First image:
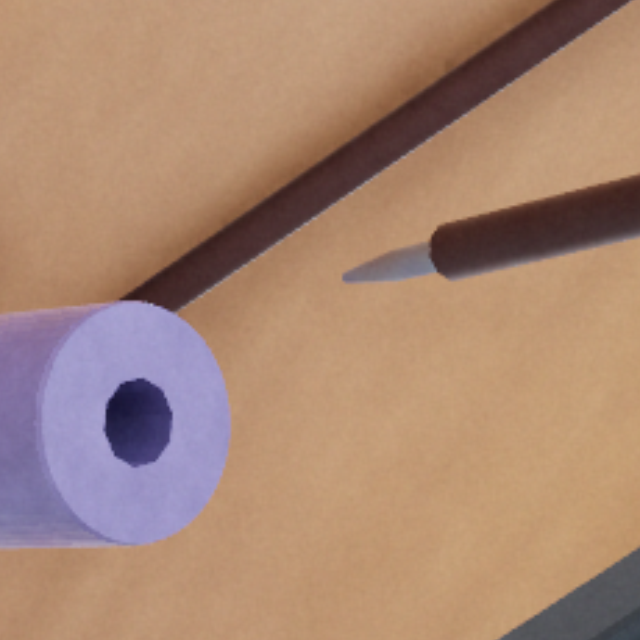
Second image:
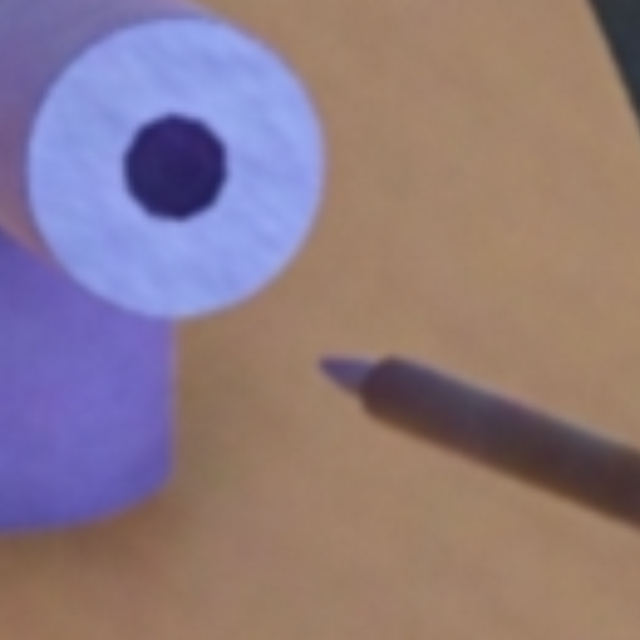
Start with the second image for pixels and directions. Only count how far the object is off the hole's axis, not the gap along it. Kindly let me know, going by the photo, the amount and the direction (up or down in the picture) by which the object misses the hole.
Down, 9 mm
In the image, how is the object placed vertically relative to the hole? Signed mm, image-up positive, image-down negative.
-9 mm
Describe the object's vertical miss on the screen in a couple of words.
Too far down
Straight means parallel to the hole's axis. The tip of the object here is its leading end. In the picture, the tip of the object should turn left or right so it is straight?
right
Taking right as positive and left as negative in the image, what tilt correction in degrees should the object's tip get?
7°
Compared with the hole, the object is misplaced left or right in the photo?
Right
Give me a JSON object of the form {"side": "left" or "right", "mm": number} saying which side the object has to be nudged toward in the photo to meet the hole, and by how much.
{"side": "left", "mm": 4}
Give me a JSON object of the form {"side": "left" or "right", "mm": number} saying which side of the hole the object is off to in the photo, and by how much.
{"side": "right", "mm": 4}
